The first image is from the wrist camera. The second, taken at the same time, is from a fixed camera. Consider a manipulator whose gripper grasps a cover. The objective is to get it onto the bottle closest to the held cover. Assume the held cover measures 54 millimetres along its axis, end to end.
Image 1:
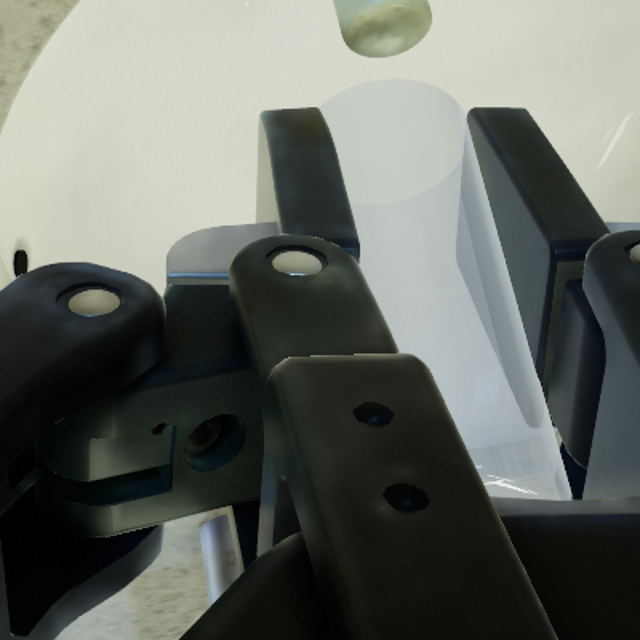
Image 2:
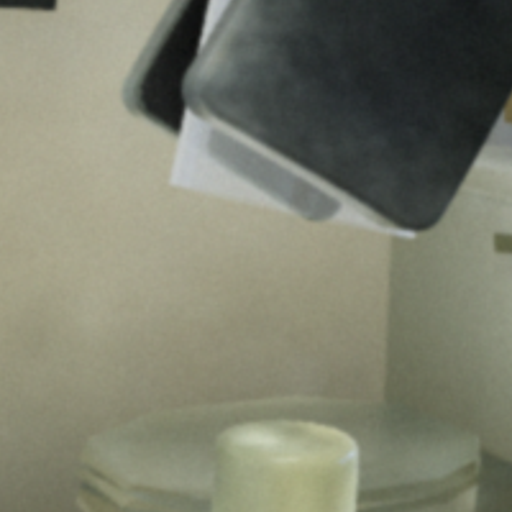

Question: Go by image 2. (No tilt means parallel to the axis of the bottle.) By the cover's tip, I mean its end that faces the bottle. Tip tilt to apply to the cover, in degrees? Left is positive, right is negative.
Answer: -9°

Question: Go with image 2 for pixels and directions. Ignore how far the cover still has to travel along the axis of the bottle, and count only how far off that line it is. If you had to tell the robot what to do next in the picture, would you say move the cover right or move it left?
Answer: I'd say move it right.

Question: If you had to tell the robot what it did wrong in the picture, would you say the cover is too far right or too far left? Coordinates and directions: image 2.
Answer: I'd say it's too far left.

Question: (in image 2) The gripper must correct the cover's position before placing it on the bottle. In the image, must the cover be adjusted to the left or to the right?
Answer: To the right

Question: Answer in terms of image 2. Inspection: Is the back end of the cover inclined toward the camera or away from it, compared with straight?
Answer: The back end is inclined 7° away from the camera.

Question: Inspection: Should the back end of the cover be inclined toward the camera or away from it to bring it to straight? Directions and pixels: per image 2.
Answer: The back end should be inclined 7° toward the camera.

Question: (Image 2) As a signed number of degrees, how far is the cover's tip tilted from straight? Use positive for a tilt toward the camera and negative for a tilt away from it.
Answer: +7°

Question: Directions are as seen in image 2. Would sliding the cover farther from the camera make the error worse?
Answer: Yes
